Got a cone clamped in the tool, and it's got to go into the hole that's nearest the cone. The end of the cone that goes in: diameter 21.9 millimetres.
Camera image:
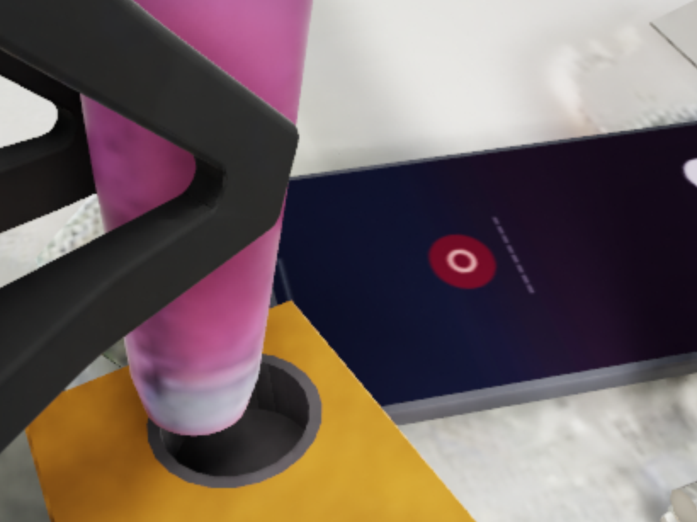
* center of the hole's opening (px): [233, 414]
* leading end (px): [195, 400]
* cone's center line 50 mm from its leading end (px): [192, 115]
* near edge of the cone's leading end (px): [203, 437]
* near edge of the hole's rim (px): [248, 474]
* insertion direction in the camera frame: [0.15, 0.87, 0.47]
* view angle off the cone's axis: 51°
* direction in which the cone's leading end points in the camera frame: [0.00, 0.92, 0.38]
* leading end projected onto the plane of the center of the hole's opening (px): [199, 419]
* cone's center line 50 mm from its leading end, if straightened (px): [135, 134]

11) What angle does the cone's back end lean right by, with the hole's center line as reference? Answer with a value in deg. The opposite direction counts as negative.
9

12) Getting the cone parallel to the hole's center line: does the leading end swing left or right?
right

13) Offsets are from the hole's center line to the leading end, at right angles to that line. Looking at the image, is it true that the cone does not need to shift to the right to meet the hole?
No

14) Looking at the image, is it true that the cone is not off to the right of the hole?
Yes

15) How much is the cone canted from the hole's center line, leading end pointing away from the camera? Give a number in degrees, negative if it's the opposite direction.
-4
